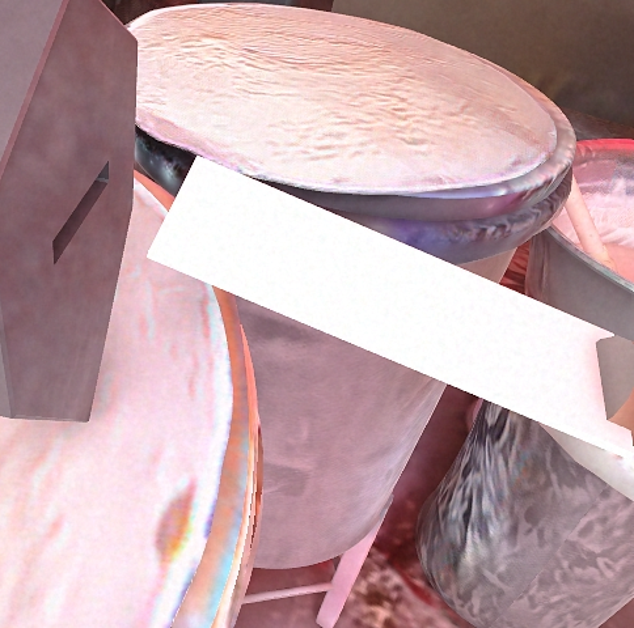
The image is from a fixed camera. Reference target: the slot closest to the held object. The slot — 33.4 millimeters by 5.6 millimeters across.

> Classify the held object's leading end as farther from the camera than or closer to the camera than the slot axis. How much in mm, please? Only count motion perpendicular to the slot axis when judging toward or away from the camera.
8 mm closer
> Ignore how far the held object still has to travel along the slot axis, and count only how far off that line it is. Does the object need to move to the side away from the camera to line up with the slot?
Yes
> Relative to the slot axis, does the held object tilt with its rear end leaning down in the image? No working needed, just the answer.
yes
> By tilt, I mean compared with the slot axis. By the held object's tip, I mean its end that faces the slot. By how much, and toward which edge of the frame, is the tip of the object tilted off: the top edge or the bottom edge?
12.3° toward the top edge
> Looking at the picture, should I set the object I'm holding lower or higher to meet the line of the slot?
lower
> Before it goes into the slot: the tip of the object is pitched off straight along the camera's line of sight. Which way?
Toward the lens
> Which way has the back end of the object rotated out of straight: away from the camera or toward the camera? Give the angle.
Away from the camera, 5.8°
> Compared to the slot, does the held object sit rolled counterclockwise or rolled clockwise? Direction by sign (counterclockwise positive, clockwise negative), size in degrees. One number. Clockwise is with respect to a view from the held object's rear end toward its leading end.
8.8
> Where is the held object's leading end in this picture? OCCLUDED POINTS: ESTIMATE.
(173, 202)
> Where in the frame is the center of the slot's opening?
(83, 208)
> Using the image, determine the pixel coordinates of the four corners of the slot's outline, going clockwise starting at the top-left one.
(108, 159), (108, 182), (54, 265), (52, 241)
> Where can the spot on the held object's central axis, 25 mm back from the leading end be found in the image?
(293, 255)
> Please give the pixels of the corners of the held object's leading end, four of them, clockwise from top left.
(197, 154), (195, 162), (146, 258), (148, 250)
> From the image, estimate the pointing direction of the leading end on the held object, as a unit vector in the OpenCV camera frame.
[-0.92, -0.40, -0.06]
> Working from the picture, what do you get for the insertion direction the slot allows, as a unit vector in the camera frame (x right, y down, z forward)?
[-0.98, -0.21, 0.07]
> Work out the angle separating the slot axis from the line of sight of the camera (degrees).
73.0
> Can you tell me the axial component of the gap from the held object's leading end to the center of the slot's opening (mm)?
20
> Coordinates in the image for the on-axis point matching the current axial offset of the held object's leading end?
(176, 227)
